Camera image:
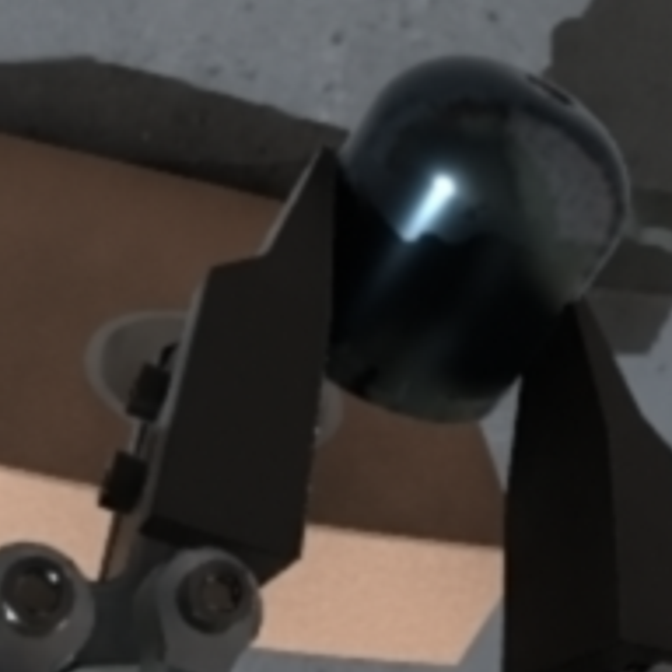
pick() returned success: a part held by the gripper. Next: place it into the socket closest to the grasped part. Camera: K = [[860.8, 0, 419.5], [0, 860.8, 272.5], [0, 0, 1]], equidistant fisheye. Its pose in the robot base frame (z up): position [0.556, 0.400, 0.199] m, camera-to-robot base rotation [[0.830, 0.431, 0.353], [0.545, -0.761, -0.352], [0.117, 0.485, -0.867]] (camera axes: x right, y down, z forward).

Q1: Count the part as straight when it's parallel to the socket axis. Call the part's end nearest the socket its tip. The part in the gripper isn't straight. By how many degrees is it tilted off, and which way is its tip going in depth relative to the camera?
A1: 2°, tip away from the camera
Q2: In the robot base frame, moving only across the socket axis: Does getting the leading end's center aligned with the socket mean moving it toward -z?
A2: yes
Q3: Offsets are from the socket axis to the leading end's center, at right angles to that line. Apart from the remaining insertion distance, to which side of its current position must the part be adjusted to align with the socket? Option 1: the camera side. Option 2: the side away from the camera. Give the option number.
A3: 2
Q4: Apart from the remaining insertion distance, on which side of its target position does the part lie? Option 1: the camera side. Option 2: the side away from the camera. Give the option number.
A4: 1
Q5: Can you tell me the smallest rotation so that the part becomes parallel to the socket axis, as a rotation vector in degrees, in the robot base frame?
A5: [-3, -1, 10]
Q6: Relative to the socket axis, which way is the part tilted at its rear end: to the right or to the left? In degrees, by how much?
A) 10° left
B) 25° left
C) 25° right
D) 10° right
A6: D
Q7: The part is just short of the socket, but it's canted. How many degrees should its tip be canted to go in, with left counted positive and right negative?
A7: -10°
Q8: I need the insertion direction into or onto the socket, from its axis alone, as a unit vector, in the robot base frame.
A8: [0.23, -0.97, 0.00]
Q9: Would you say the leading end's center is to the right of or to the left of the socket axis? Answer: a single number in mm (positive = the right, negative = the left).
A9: 22.2
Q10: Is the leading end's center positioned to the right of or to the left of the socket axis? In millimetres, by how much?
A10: right, 22.2 mm
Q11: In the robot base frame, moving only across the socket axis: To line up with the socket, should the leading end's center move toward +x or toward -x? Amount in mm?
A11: -x, 19.8 mm
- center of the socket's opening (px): (216, 377)
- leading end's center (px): (385, 339)
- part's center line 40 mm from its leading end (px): (543, 101)
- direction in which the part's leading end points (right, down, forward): [-0.50, 0.76, 0.43]
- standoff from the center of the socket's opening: 21.7 mm
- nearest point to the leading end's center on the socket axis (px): (249, 262)
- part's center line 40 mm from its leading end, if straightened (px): (492, 74)
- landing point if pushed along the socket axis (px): (340, 452)
